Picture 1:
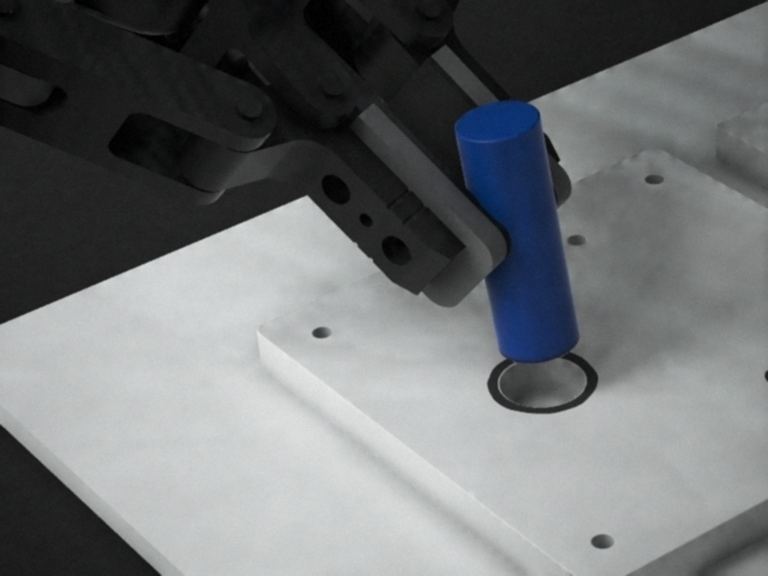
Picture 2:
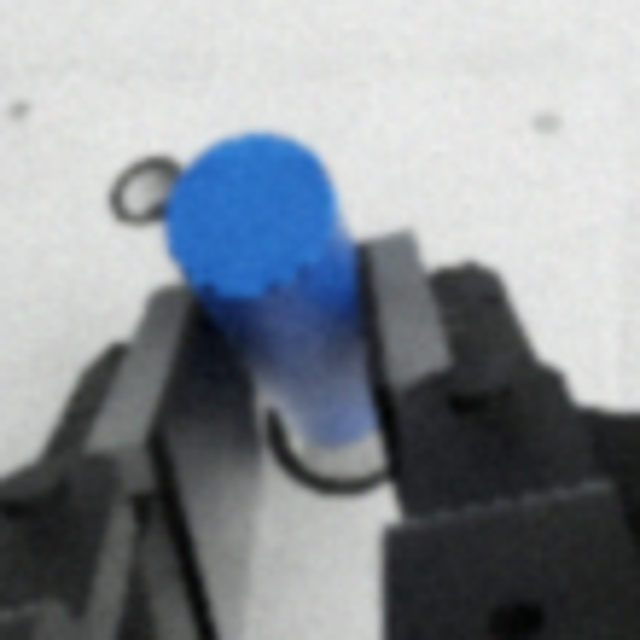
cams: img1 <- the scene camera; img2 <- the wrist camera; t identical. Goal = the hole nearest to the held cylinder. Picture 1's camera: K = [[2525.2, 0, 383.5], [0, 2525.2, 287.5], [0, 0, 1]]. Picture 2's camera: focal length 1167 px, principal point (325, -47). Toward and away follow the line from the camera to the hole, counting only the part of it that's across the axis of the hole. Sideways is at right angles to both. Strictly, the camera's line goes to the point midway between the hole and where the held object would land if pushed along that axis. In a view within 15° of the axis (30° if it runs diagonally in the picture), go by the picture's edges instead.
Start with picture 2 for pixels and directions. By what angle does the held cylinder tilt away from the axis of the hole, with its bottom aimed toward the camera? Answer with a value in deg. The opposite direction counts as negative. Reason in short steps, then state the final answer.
If it were straight, the held cylinder would be seen about 27° from end-on
It's seen about 20° from end-on
Its top leans 27 - 20 = 7° toward the camera, so its bottom points away from the camera
So: -7
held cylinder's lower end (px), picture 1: (539, 342)
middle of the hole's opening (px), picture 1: (542, 381)
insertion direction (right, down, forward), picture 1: [0.07, 0.84, 0.54]
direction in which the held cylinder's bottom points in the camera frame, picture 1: [0.19, 0.85, 0.50]
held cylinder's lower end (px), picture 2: (335, 380)
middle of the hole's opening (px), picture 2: (349, 410)
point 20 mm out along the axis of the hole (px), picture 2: (313, 339)
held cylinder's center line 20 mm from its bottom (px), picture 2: (306, 323)
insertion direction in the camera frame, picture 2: [0.22, 0.68, 0.69]
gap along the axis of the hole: 9.3 mm
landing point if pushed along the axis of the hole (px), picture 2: (351, 411)
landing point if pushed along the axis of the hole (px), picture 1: (540, 381)

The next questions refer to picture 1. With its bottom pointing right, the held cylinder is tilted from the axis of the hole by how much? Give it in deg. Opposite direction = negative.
7

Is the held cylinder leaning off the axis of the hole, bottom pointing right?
yes
